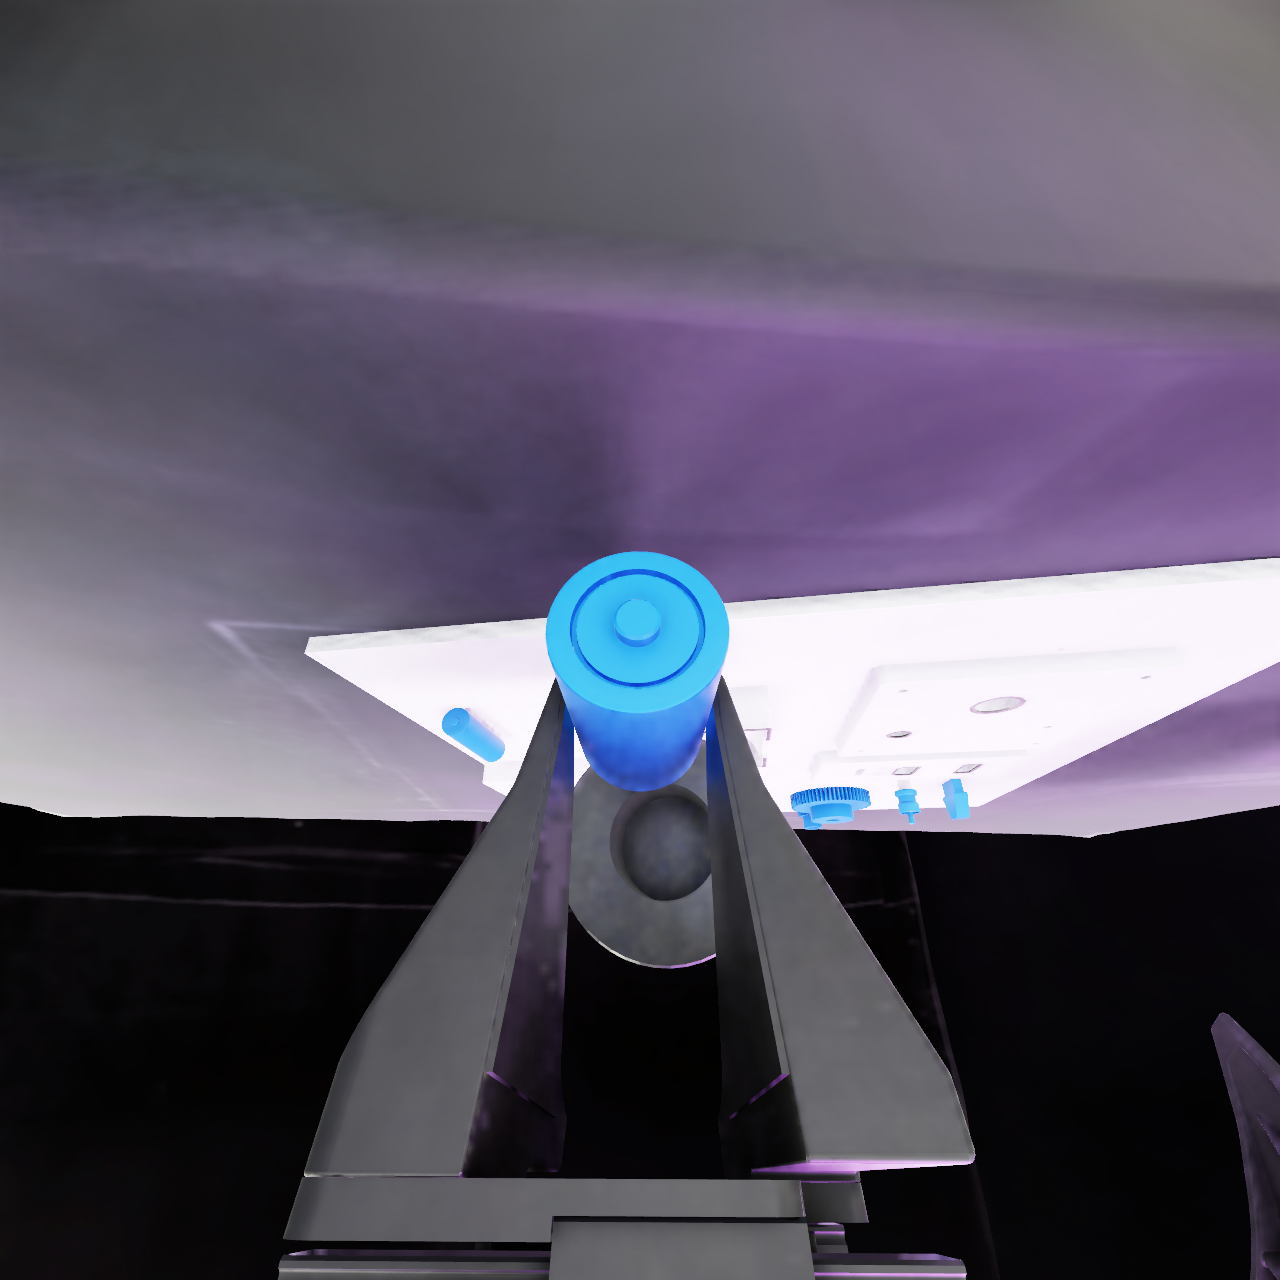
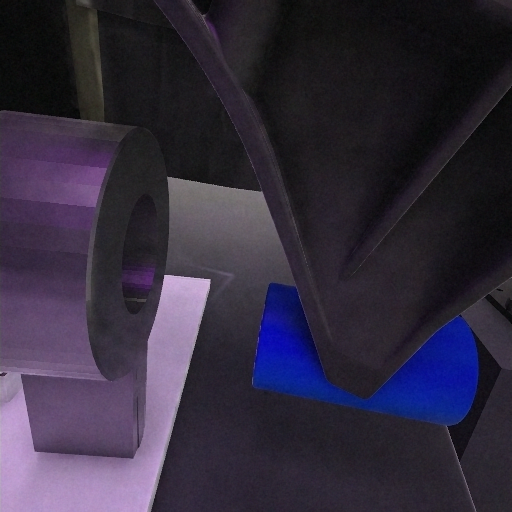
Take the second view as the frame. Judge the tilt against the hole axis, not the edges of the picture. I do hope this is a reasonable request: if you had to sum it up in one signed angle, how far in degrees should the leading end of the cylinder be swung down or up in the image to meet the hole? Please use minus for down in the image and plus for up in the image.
-4.4°
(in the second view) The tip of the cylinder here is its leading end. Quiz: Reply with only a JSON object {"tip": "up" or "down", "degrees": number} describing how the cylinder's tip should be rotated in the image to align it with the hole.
{"tip": "down", "degrees": 4.4}
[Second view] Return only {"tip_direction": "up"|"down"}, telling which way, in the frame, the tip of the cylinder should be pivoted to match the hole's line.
{"tip_direction": "down"}
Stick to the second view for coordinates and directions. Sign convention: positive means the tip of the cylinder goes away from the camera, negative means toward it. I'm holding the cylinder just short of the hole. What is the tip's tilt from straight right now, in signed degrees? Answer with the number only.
7.5
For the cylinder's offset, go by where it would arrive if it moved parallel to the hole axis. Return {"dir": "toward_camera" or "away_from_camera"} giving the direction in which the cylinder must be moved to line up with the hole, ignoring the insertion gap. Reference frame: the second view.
{"dir": "toward_camera"}
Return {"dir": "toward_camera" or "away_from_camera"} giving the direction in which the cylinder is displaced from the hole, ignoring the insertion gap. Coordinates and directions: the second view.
{"dir": "away_from_camera"}
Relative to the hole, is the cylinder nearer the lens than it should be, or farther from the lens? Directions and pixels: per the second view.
Farther
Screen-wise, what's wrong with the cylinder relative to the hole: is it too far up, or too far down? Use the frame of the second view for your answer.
It's too far down on the screen.
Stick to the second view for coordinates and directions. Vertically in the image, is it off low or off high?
Low
